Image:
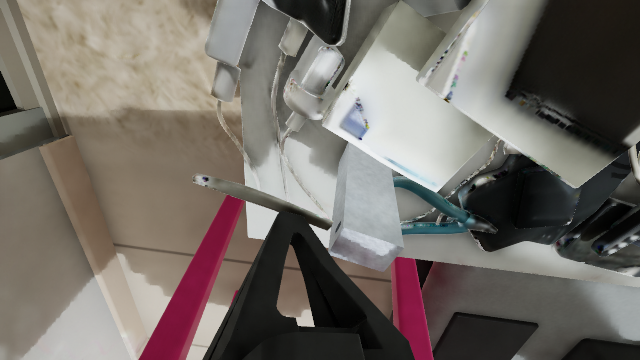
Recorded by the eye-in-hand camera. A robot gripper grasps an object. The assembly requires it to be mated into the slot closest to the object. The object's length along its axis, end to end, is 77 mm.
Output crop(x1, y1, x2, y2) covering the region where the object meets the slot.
crop(250, 170, 350, 270)
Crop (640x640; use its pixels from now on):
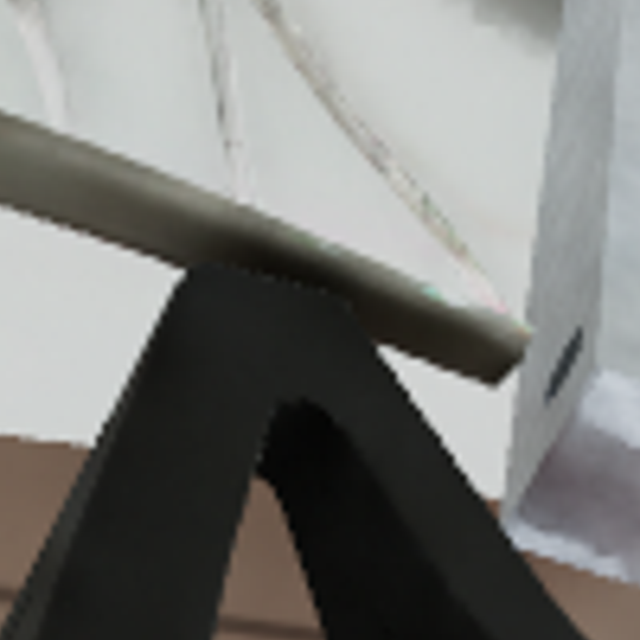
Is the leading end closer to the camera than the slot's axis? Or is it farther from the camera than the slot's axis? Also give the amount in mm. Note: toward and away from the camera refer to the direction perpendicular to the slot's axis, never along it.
Unclear from this view: probably between 5.0 mm closer and 6.0 mm farther. A closer look or another angle would help.
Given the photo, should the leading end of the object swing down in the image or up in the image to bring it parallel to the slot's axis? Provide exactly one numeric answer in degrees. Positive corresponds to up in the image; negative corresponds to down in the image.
1.5
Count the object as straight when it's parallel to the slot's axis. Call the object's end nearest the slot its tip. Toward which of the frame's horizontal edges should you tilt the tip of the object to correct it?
Toward the top edge
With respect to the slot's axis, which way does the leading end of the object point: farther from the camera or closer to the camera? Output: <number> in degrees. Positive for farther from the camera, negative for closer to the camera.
4.4
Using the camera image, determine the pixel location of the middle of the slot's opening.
(563, 366)
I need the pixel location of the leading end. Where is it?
(522, 361)
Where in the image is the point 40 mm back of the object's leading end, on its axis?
(81, 200)
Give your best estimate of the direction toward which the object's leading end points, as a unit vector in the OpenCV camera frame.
[0.92, 0.36, 0.17]
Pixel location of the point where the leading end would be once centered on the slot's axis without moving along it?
(521, 352)
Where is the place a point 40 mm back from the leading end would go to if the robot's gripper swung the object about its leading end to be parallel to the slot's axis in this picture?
(77, 212)
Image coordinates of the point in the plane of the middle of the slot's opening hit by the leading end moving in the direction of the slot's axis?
(565, 375)
